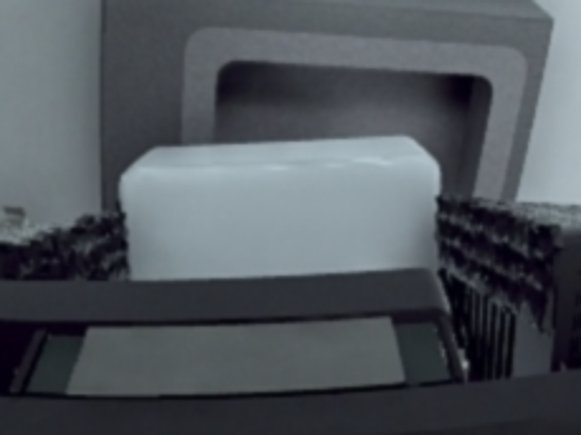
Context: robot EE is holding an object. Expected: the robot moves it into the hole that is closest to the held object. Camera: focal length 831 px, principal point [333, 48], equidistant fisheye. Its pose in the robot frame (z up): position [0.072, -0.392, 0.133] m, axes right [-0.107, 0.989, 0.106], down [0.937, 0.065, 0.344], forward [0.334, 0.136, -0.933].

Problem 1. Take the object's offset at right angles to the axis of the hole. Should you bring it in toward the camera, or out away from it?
In toward the camera
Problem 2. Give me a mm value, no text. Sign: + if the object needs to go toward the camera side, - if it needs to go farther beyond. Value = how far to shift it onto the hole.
10.4
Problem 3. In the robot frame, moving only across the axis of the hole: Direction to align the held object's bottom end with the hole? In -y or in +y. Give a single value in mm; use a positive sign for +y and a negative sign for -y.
+12.7
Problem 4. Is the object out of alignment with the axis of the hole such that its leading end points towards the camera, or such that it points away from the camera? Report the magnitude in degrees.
away, 19.1 deg
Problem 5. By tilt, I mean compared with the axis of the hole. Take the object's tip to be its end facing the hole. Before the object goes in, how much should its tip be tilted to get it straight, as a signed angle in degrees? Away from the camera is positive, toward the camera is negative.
-19.1°
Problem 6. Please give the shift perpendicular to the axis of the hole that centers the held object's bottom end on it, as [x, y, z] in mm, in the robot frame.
[-13.7, 12.7, 0.0]
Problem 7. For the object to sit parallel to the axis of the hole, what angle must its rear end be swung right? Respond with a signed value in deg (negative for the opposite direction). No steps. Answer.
+0.5
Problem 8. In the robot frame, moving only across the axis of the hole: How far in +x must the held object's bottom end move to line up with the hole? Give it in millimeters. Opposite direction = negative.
-13.7
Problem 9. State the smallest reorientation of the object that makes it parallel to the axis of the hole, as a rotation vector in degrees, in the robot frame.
[-5, 18, 0]
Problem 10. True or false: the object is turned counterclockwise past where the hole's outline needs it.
True
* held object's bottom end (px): [287, 278]
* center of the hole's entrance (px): [345, 192]
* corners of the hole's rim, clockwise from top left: [217, 58], [496, 75], [450, 299], [205, 294]
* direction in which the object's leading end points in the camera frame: [-0.05, -0.02, 1.00]
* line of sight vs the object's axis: 17.2 deg
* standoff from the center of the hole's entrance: 14.5 mm
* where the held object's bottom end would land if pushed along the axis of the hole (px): [283, 241]
